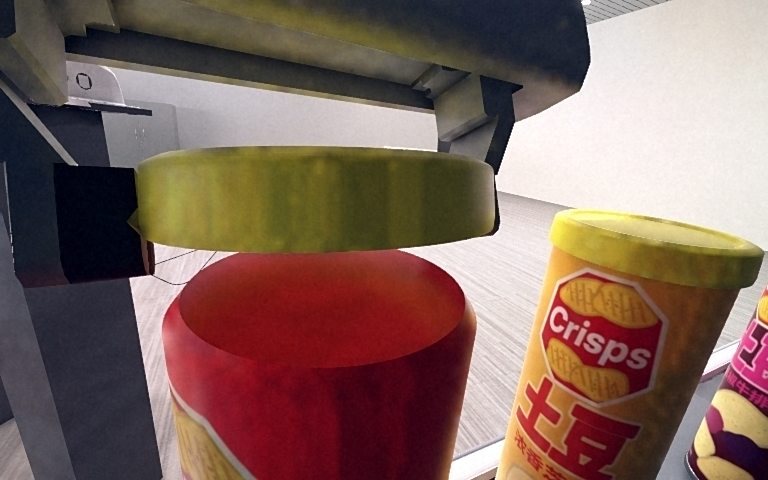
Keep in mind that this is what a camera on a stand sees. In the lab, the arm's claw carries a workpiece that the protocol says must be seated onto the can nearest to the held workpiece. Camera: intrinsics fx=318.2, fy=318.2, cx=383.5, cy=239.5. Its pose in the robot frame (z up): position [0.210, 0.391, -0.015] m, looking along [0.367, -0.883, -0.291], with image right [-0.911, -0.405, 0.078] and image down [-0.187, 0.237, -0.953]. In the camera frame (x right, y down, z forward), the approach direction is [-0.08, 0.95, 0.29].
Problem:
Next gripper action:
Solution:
Tilt the workpiece's top 3 degrees to the right and 8 degrees nearer to the camera, pivoting on its leading end. Move the workpiece 4 mm nearer to the camera. Then push it straight on.
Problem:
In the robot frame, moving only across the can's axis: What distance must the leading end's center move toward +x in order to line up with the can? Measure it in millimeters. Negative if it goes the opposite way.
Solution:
-3
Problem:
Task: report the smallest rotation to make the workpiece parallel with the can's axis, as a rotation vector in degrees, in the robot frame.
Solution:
[-5, -7, 0]
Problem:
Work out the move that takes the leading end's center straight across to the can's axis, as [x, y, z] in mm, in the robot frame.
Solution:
[-2.8, 3.4, 0.0]
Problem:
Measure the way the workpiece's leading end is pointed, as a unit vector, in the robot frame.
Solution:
[-0.12, 0.09, -0.99]
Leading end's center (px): [332, 222]
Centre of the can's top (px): [332, 279]
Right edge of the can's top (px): [460, 281]
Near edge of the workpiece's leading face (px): [328, 253]
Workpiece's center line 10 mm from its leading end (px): [331, 179]
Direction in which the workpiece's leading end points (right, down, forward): [0.00, 0.99, 0.16]
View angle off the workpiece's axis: 84 degrees
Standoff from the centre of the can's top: 13 mm
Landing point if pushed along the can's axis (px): [330, 272]
